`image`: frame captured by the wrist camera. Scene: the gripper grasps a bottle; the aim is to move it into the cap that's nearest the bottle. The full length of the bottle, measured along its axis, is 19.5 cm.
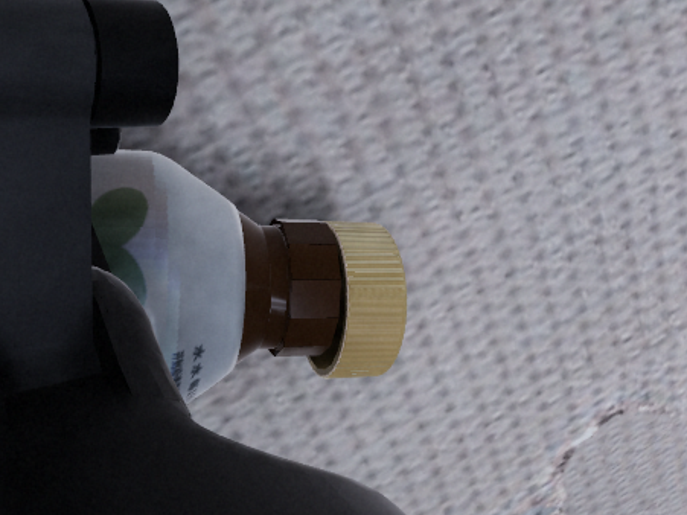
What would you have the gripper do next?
Shift the bottle 2.9 mm down in the image and 2.0 mm farther from the camera. Then push it straight in.
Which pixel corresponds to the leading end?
(318, 286)
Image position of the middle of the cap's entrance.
(320, 298)
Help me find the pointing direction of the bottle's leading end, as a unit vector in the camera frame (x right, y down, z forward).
[0.95, 0.04, 0.30]
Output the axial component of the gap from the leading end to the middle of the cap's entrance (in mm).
1.1 mm
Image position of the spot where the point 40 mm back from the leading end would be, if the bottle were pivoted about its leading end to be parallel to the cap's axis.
(149, 286)
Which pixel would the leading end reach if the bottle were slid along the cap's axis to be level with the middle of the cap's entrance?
(322, 286)
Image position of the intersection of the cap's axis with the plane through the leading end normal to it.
(315, 298)
